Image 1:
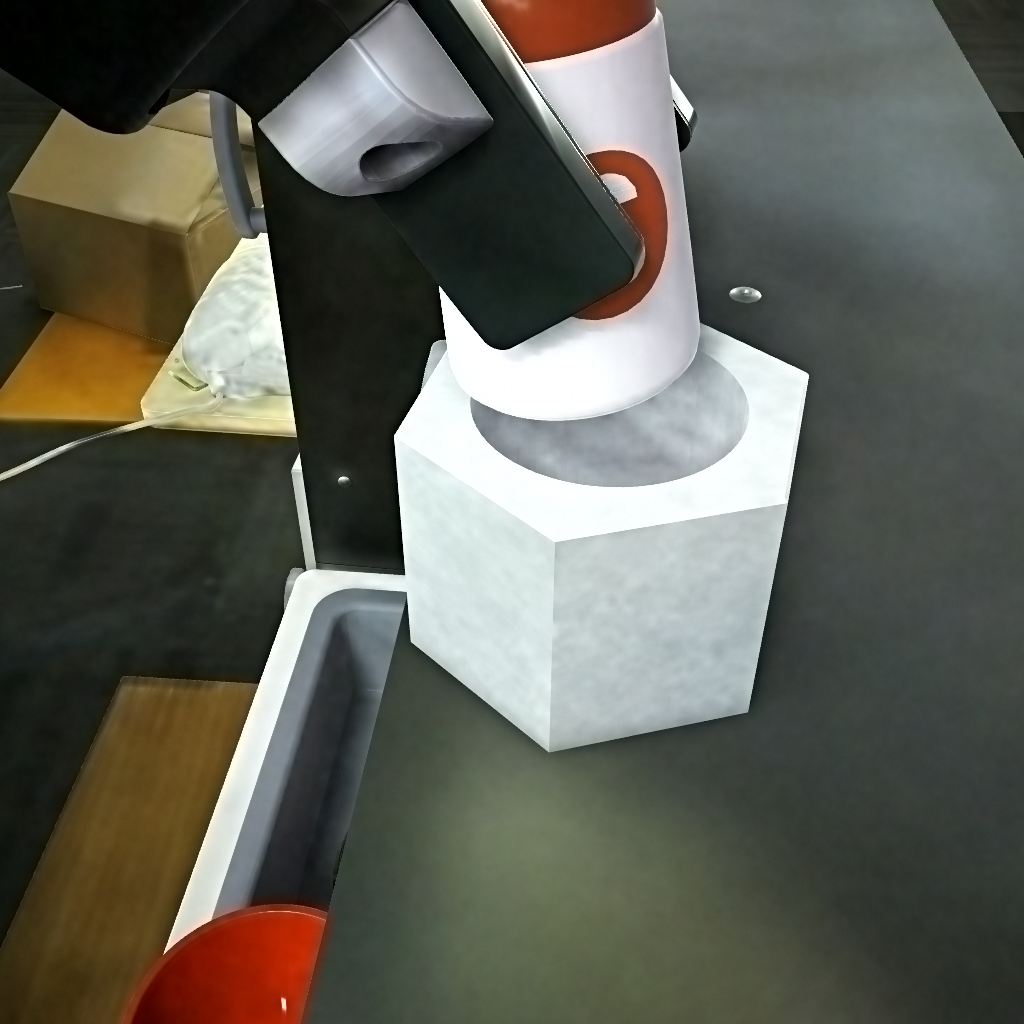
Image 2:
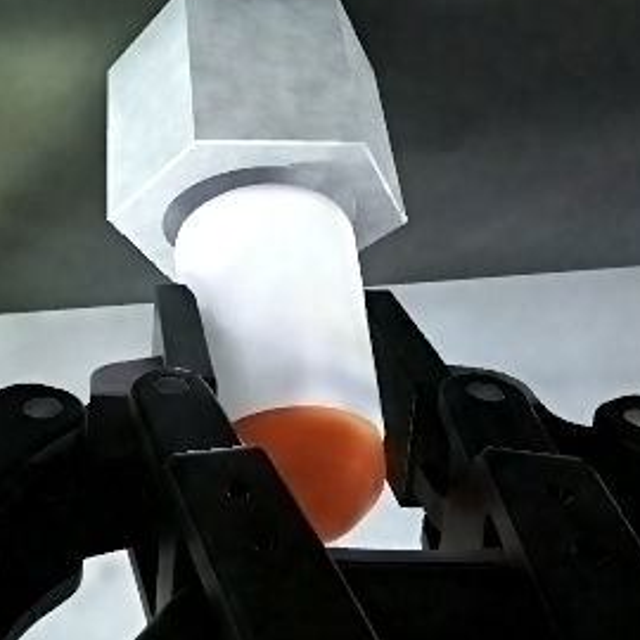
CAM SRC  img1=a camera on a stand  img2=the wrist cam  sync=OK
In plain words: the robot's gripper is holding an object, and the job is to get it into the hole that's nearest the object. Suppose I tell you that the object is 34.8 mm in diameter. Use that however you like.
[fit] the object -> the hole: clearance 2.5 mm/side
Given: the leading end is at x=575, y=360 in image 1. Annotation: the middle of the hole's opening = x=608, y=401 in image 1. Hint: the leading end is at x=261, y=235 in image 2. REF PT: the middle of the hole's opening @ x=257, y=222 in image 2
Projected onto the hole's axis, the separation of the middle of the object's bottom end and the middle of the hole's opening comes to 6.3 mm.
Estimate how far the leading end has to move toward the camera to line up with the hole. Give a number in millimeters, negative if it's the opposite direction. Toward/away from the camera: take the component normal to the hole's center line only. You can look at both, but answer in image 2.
-5.0
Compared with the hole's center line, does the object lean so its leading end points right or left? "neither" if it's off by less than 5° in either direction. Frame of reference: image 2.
neither
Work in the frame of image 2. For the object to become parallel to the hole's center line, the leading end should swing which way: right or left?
Right
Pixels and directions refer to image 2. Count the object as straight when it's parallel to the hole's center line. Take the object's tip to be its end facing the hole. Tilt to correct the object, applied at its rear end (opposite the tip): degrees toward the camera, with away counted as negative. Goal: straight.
-8°
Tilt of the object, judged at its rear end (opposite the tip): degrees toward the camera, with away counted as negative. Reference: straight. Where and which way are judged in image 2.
8°
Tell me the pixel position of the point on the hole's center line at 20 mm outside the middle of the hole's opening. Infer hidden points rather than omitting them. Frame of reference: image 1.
x=616, y=275
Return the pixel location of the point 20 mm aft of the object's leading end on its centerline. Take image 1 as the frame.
x=559, y=228
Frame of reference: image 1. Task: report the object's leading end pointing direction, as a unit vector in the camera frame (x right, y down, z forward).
[0.14, 0.79, 0.60]
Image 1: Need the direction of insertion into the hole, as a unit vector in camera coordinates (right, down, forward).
[0.00, 0.77, 0.64]
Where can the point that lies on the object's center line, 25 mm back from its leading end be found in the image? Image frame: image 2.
x=277, y=342
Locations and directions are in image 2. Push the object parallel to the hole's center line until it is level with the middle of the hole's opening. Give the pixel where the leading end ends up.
x=258, y=209
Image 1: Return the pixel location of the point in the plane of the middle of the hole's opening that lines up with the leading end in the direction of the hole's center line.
x=574, y=398
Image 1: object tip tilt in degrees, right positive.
8
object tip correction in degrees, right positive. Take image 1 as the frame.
-8
